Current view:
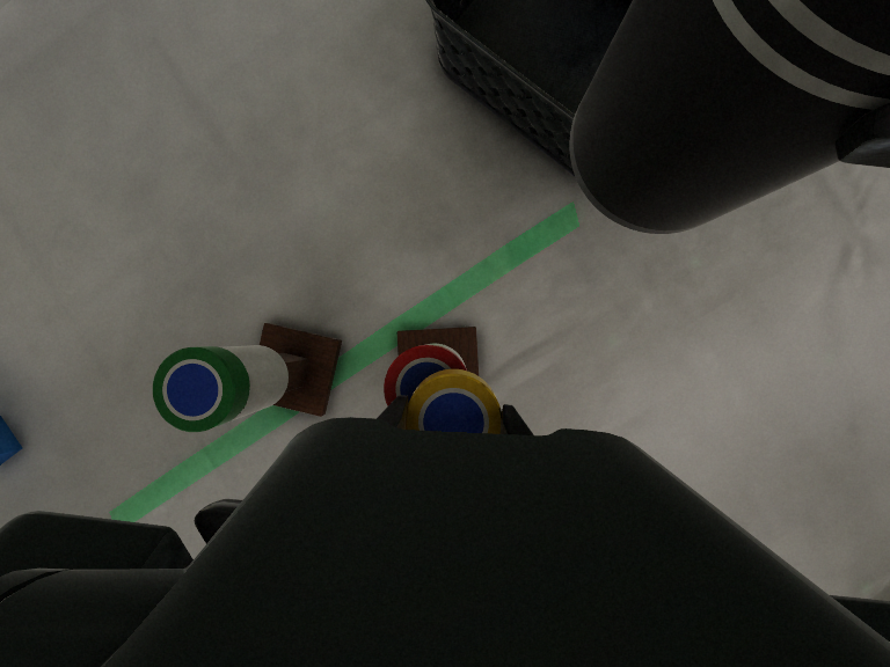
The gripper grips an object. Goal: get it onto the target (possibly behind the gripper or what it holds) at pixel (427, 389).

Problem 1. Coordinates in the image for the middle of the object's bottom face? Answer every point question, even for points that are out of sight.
[453, 413]
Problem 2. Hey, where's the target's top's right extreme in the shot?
[471, 389]
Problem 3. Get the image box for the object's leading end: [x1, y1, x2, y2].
[409, 368, 498, 456]
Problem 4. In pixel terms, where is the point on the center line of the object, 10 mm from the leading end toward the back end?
[453, 420]
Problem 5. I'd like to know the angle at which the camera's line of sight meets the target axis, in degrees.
10°
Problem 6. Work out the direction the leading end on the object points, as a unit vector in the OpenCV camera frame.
[0.03, -0.07, 1.00]
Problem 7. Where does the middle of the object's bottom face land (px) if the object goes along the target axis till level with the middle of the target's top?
[453, 411]
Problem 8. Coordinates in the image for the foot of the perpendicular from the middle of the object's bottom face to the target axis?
[426, 390]
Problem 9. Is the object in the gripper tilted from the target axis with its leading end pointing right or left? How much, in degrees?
0°
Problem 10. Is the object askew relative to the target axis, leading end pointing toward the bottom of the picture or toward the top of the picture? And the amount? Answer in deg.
up, 4°
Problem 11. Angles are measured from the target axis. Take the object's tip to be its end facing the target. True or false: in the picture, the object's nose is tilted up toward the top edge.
True
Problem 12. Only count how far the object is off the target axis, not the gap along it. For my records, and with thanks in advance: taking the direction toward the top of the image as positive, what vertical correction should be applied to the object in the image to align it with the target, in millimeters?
+10.2 mm
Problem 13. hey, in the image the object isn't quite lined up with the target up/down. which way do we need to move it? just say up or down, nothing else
up
